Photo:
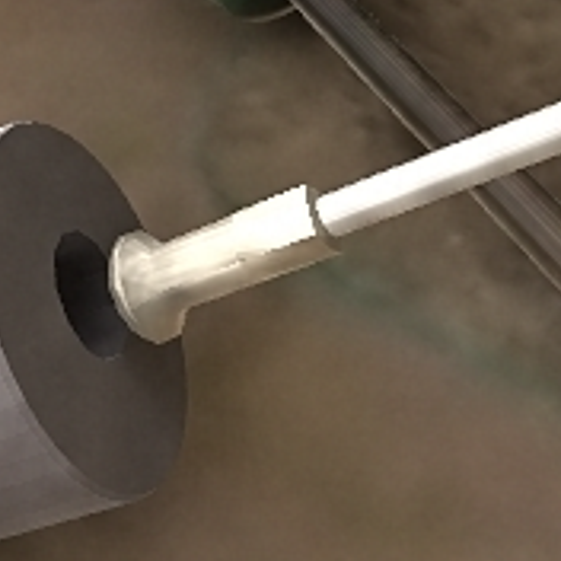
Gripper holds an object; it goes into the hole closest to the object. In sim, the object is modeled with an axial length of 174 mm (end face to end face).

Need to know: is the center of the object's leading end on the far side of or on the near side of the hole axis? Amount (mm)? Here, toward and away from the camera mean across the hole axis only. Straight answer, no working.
far side, 4 mm

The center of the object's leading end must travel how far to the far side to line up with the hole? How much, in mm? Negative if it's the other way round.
-4

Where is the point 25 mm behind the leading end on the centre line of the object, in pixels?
(407, 186)

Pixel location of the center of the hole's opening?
(91, 293)

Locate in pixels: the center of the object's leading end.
(130, 292)

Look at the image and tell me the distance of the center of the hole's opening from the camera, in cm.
8.2 cm

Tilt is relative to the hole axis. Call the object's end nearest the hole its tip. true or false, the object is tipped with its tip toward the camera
false
